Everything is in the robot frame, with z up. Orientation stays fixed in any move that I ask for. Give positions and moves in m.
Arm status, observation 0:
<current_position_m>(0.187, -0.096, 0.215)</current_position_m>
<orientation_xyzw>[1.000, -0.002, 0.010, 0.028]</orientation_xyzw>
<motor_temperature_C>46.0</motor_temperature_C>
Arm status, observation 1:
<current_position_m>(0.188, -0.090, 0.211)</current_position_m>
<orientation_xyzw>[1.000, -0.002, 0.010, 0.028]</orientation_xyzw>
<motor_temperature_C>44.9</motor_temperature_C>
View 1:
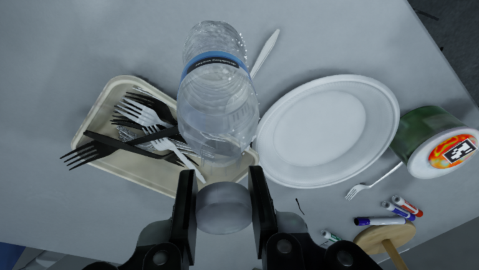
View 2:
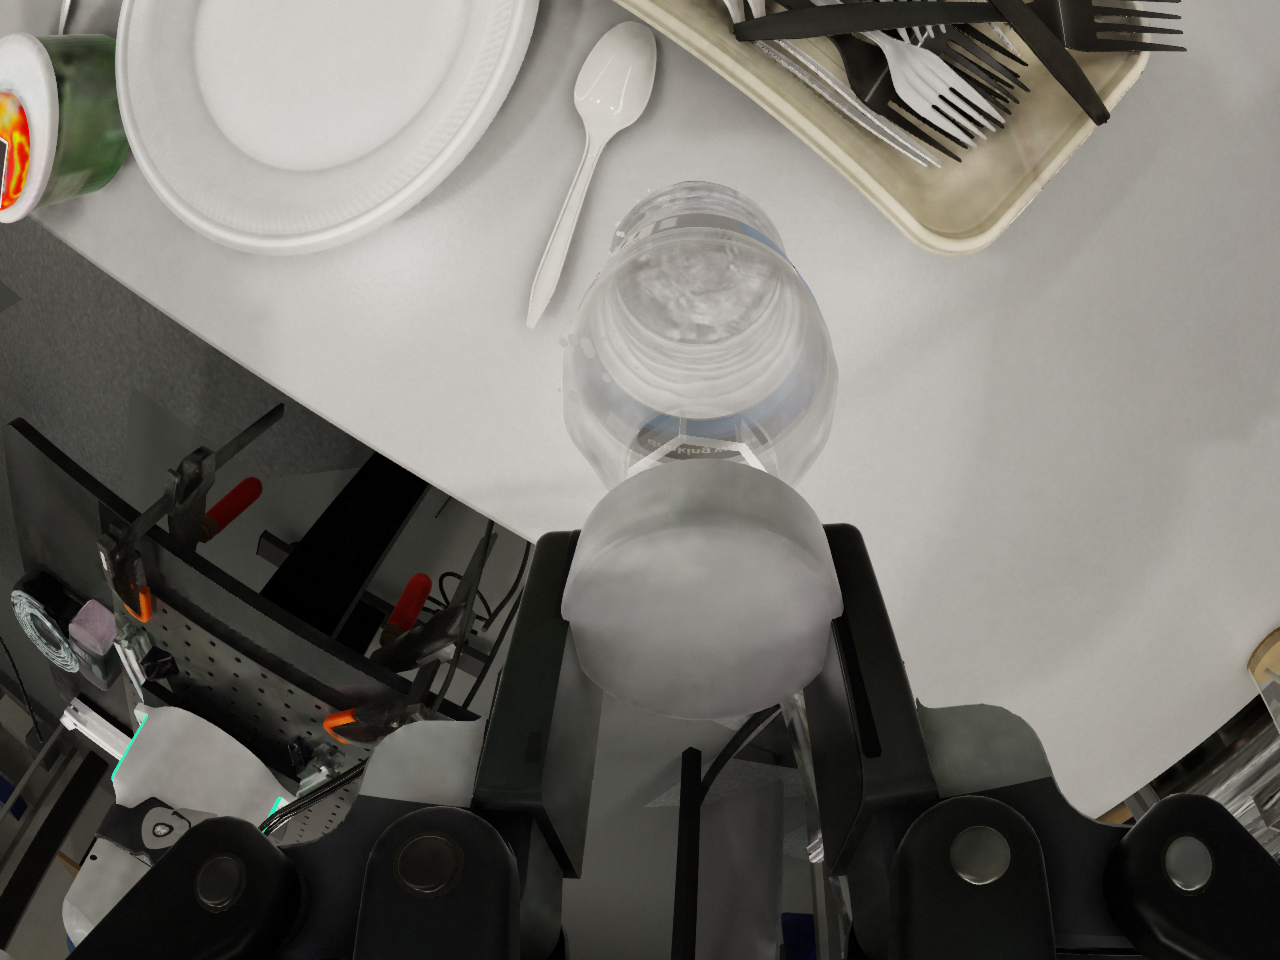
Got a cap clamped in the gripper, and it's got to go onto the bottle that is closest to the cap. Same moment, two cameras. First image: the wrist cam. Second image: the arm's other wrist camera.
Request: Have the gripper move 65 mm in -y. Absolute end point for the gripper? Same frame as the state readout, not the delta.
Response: (0.188, -0.155, 0.211)

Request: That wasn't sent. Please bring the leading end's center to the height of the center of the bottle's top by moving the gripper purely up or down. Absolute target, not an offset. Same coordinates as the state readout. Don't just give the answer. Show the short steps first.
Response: Now at (0.188, -0.090, 0.211)
Move by (0.000, 0.000, -0.021)
x: 0.188 + 0.000 = 0.188
y: -0.090 + 0.000 = -0.090
z: 0.211 - 0.021 = 0.190
Answer: (0.188, -0.090, 0.190)
